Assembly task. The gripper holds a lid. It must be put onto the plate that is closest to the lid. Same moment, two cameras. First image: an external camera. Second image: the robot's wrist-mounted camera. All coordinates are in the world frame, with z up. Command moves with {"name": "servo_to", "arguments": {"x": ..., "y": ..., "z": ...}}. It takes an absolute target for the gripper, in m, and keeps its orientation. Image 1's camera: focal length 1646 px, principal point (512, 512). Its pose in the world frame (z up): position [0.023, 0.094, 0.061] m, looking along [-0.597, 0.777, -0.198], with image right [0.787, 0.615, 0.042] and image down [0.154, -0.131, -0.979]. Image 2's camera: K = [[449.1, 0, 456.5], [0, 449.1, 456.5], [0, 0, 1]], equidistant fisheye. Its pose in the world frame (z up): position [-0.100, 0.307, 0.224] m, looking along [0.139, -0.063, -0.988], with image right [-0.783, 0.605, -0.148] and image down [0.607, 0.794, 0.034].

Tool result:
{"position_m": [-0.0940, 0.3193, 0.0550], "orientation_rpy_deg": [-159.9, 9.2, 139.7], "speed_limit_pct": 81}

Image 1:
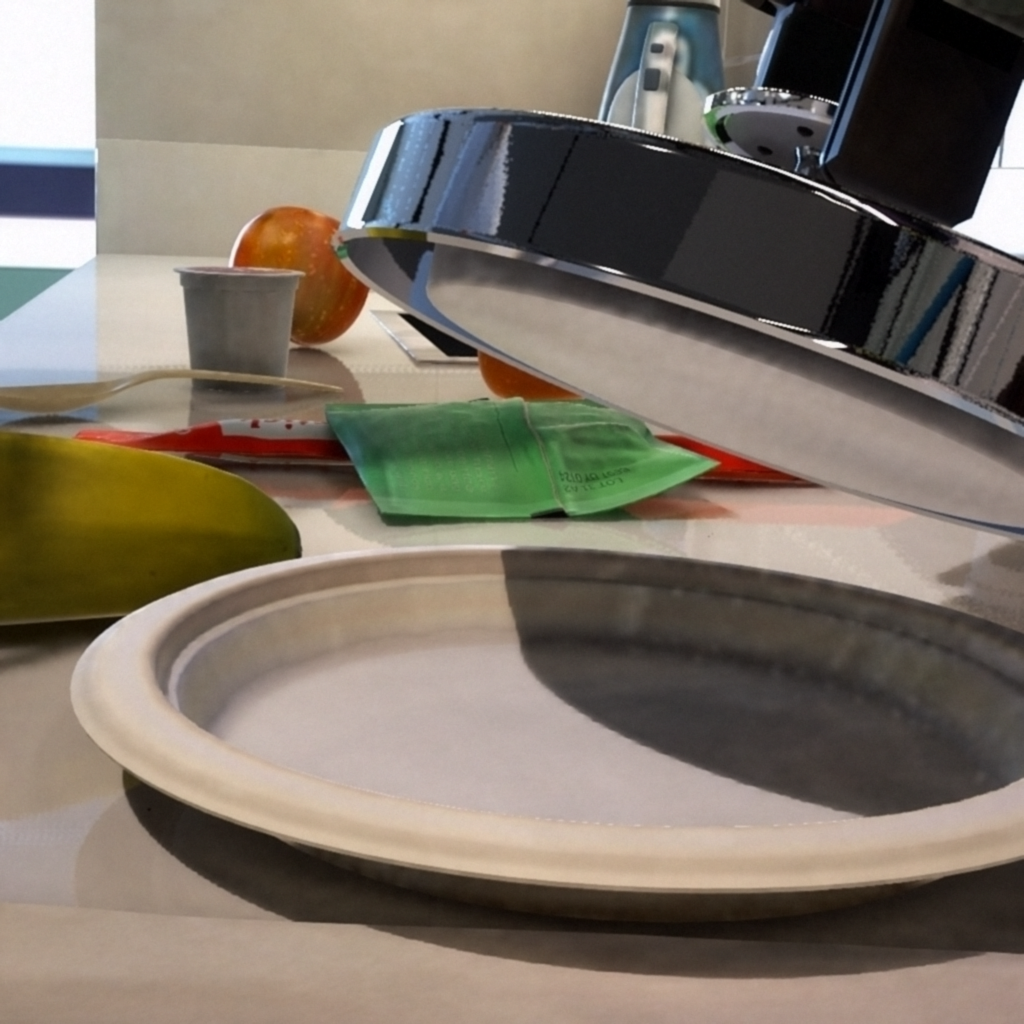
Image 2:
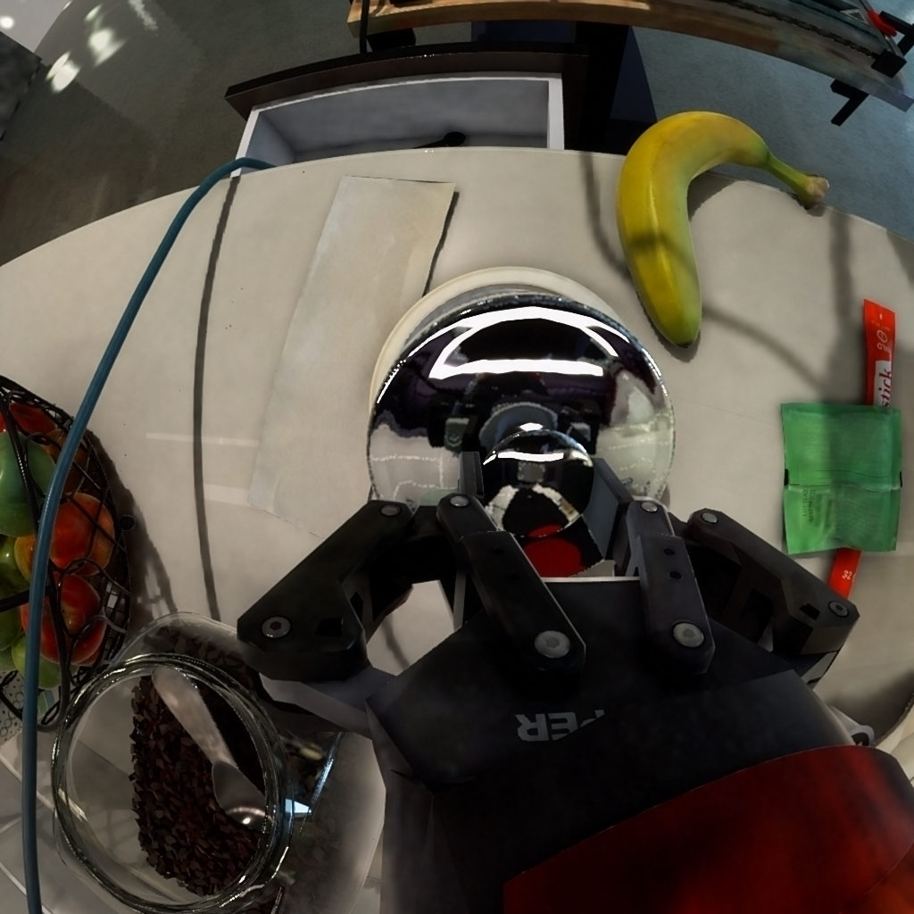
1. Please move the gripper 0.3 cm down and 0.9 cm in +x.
{"name": "servo_to", "arguments": {"x": -0.0850, "y": 0.3193, "z": 0.0520}}
